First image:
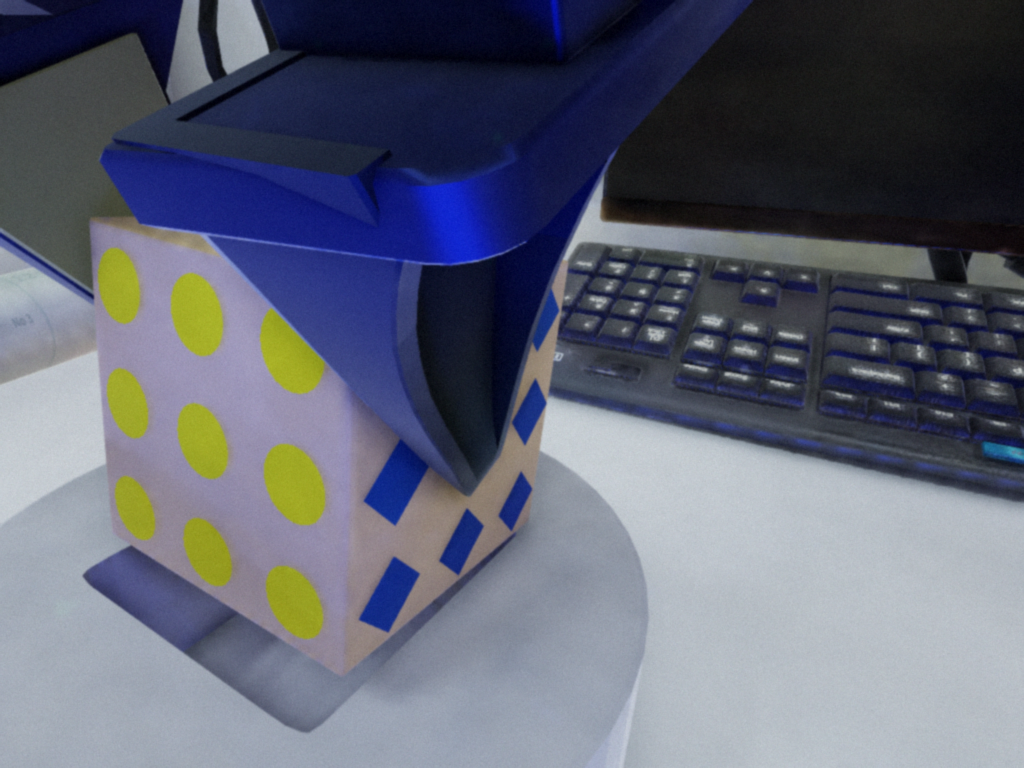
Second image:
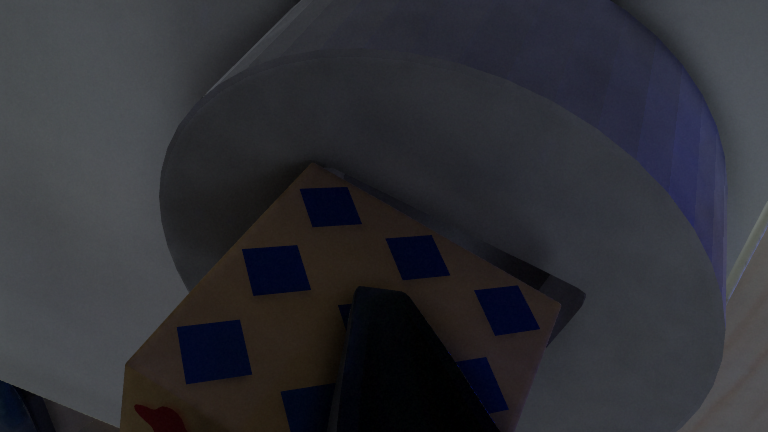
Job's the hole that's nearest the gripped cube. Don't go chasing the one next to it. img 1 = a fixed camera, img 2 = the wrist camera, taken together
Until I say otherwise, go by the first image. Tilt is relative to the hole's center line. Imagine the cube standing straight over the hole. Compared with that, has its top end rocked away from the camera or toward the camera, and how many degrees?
Away from the camera, 3 degrees.
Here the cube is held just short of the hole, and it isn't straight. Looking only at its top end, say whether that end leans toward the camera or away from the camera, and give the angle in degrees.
Away from the camera, 3°
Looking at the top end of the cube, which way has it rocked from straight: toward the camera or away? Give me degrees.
Away from the camera, 3°
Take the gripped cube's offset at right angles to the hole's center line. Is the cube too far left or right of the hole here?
right
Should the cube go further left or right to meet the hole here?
left
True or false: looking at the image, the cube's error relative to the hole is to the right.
True
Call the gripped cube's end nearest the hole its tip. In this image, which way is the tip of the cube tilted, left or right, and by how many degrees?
Left, 5 degrees
